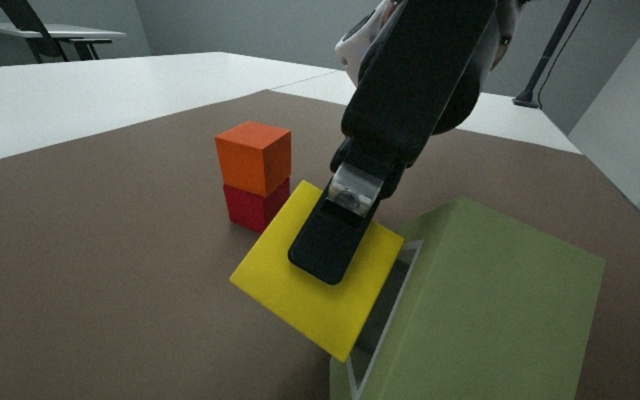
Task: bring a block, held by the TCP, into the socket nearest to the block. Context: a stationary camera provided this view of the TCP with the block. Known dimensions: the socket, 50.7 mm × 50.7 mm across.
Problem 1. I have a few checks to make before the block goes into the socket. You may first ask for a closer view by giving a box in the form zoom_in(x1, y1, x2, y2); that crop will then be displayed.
zoom_in(240, 150, 490, 400)
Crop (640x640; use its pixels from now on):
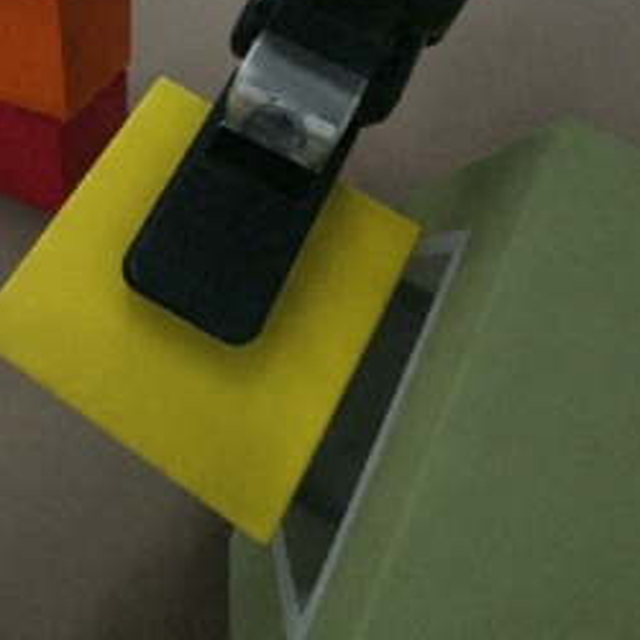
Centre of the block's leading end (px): [319, 374]
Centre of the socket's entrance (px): [346, 391]
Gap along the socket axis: 5 mm
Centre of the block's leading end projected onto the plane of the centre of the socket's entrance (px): [347, 389]
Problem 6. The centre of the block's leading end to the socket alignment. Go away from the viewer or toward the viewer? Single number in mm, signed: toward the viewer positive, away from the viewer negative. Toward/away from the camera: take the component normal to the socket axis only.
1
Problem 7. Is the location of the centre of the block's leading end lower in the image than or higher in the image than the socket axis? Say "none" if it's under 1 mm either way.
none
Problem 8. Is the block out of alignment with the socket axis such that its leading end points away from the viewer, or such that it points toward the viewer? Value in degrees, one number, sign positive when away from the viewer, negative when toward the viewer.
0
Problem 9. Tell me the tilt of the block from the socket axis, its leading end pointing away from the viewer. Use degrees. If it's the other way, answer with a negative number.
0
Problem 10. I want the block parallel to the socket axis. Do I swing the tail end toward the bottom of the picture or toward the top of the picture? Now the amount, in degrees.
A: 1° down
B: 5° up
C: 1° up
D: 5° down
D
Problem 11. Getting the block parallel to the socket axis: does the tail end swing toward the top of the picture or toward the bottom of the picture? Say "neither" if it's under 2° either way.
Down
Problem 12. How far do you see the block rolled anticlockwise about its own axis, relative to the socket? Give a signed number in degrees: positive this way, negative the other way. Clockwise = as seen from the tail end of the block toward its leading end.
9
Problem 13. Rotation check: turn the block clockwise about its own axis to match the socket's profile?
Yes
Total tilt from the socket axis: 5°
